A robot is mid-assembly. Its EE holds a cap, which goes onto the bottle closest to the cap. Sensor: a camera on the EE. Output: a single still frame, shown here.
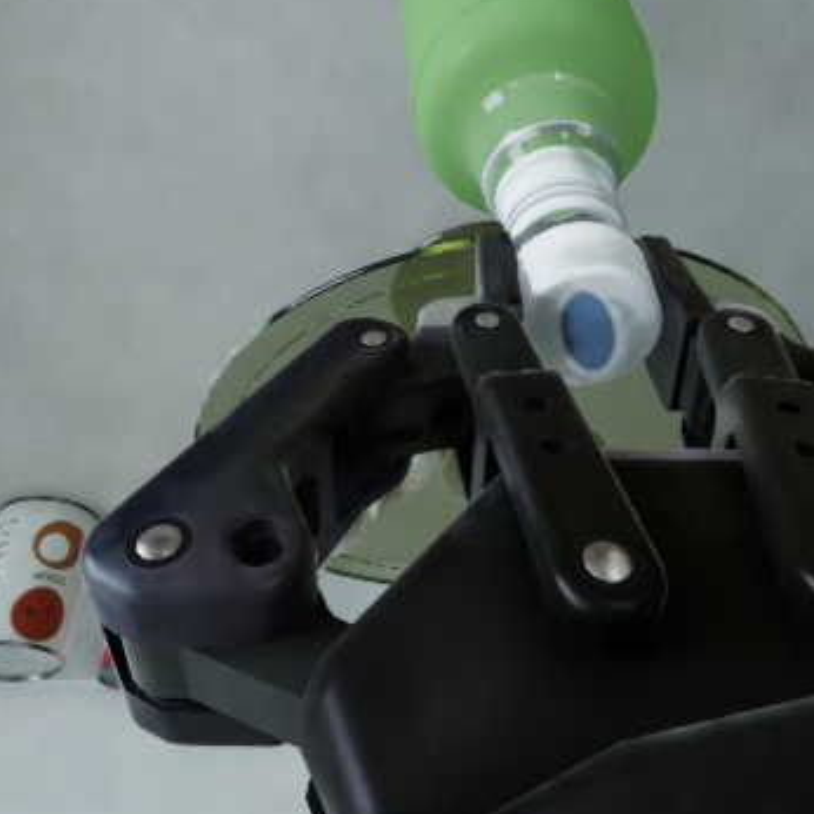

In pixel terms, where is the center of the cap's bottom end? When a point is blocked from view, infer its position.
[576, 282]
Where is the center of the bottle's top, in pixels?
[569, 251]
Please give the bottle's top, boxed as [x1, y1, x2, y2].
[510, 206, 626, 292]
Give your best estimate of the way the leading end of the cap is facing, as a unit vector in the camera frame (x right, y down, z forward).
[-0.04, -0.62, 0.78]
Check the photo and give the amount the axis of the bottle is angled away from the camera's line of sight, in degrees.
44°
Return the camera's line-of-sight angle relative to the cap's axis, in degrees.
37°
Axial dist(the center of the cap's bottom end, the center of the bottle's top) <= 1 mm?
No
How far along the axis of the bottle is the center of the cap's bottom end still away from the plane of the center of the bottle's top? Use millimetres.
9.5 mm
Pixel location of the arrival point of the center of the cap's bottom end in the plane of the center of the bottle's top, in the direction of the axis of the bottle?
[568, 252]
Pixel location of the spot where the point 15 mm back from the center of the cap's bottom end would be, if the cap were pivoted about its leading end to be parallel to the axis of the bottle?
[589, 335]
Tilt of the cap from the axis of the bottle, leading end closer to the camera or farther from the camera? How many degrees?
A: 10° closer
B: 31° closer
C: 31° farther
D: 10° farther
D
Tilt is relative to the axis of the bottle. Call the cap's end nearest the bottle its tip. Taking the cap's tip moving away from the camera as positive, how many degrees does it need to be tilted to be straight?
-10°
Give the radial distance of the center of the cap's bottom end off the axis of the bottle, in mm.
0.2 mm
